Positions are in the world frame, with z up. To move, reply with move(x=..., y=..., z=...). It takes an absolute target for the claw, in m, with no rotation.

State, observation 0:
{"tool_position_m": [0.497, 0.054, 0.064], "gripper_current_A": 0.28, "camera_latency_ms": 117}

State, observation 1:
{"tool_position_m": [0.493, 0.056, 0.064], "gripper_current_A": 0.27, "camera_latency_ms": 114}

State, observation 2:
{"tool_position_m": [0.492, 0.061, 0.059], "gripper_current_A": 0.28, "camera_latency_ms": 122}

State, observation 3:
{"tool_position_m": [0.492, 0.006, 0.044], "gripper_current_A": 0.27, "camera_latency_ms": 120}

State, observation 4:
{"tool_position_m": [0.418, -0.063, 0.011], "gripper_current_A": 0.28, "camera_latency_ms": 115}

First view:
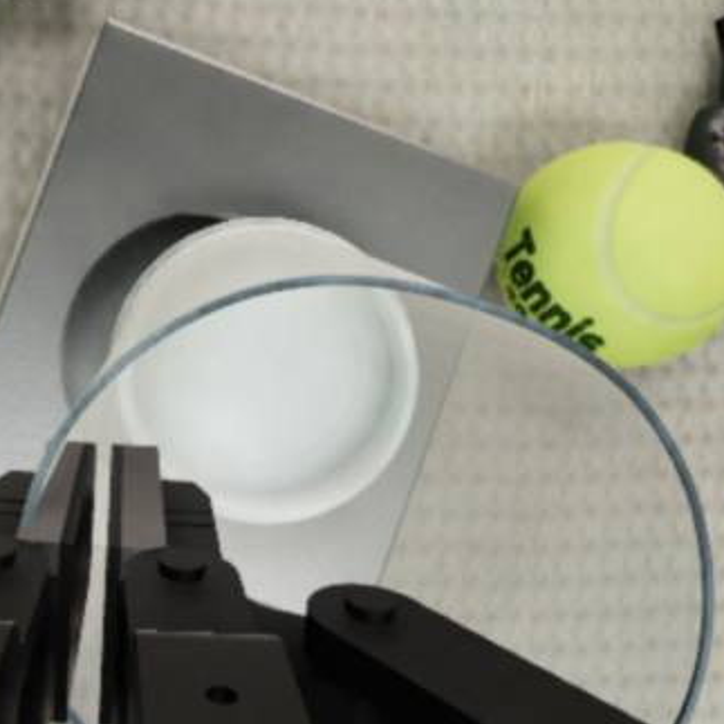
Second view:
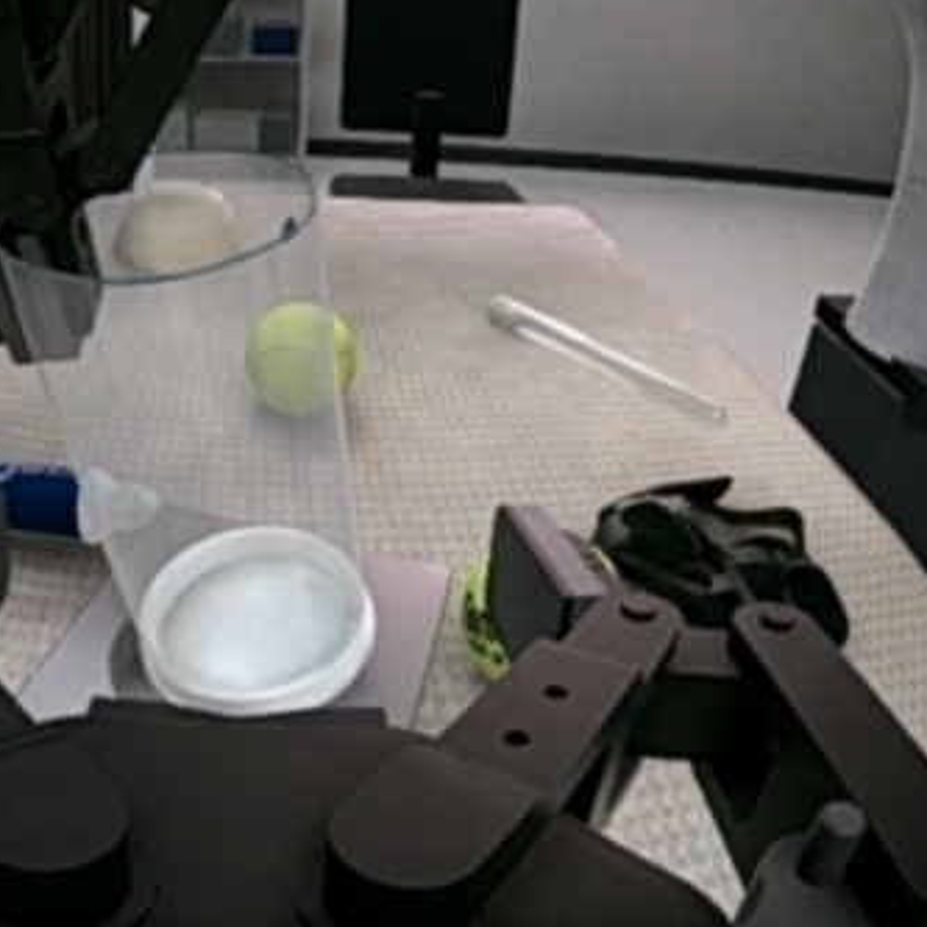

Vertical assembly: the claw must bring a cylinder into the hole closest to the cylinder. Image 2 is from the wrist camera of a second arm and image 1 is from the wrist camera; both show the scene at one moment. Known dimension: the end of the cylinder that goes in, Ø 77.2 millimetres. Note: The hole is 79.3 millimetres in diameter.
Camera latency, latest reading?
115 ms
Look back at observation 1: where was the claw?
[0.493, 0.056, 0.064]
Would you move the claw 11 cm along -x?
move(x=0.308, y=-0.063, z=0.011)
